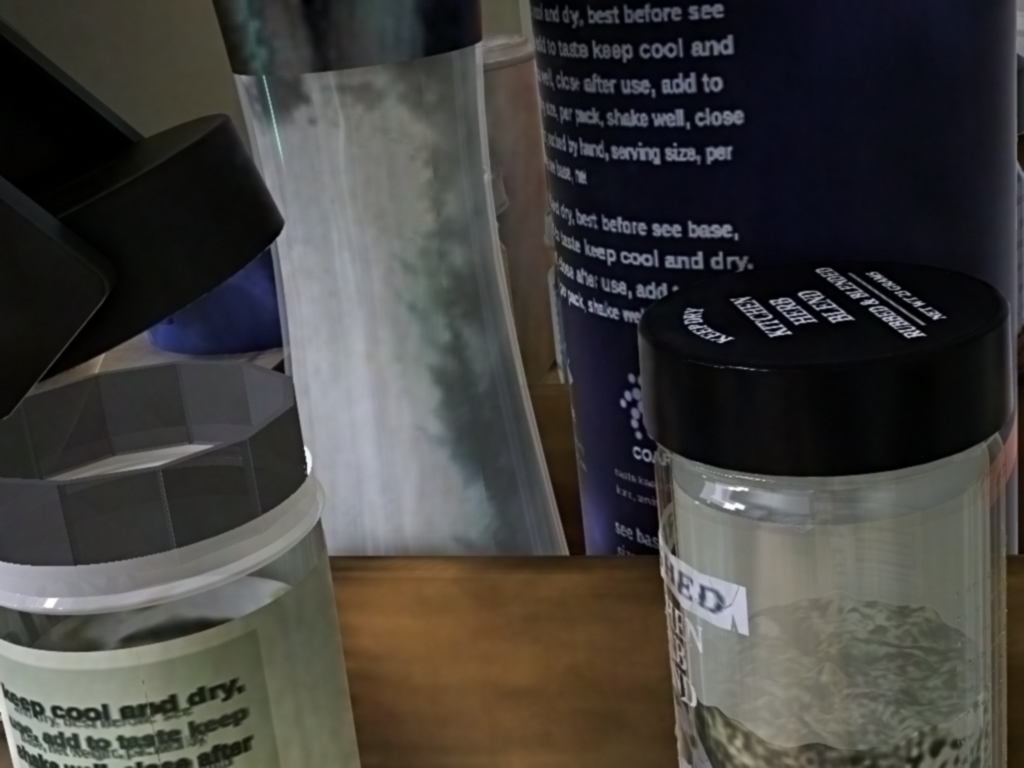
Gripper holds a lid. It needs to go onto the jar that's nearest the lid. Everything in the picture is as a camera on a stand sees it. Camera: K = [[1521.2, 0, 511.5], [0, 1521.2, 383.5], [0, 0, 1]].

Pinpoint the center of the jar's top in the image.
[124, 416]

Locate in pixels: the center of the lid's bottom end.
[107, 310]

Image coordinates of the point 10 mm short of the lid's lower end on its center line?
[68, 241]

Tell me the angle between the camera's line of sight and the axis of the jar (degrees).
72°

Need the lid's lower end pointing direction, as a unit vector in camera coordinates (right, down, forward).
[0.41, 0.85, 0.32]

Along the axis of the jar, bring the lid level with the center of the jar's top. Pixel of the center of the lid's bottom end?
[127, 410]

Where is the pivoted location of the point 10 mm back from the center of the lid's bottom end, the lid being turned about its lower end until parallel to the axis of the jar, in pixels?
[91, 235]

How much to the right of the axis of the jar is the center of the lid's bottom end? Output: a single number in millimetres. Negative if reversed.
0.5

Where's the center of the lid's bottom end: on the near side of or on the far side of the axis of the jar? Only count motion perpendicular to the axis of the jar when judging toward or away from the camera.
Far side

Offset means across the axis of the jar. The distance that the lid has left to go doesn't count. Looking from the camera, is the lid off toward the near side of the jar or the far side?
Far side

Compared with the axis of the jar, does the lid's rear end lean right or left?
Left

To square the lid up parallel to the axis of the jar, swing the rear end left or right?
Right
